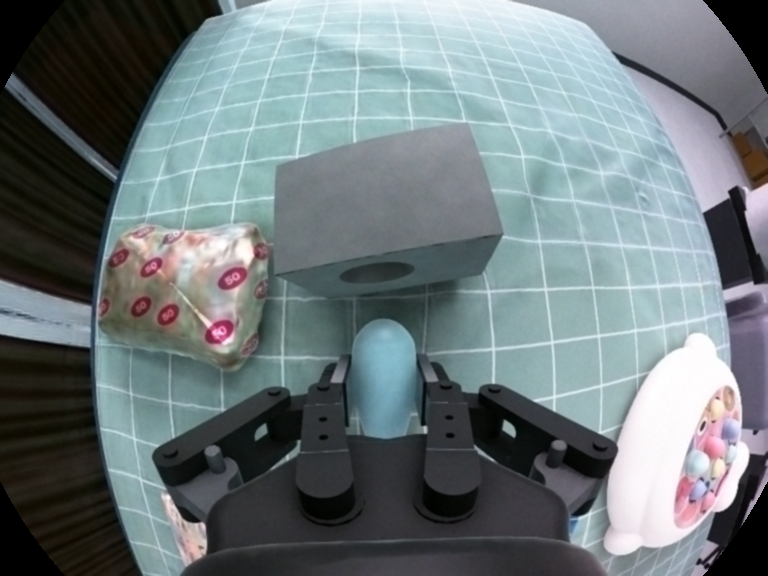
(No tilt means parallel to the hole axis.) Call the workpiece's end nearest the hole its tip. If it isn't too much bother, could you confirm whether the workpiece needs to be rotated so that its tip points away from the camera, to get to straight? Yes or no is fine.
Yes
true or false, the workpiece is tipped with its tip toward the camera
true
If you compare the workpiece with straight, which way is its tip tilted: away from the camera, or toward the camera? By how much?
Toward the camera, 3 degrees
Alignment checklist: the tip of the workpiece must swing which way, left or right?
left
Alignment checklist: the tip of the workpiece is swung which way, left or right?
right
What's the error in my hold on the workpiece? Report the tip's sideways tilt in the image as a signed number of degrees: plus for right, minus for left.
6°
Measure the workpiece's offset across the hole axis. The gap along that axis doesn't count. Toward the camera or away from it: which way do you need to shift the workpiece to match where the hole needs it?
Toward
